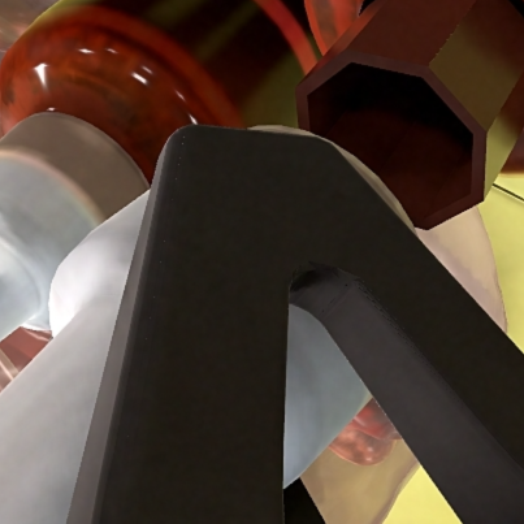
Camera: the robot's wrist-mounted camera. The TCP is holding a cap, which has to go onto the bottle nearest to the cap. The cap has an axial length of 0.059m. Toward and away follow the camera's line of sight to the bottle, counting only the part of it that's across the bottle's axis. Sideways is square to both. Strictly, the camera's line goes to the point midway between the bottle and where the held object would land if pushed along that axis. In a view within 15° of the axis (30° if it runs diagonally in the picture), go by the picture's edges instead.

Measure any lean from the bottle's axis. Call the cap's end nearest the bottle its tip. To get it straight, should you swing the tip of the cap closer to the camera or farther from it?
closer
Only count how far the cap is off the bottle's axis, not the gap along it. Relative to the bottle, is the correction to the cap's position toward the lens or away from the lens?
Toward the lens
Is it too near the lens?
No
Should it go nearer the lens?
Yes
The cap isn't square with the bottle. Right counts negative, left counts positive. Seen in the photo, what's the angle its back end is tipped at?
9°
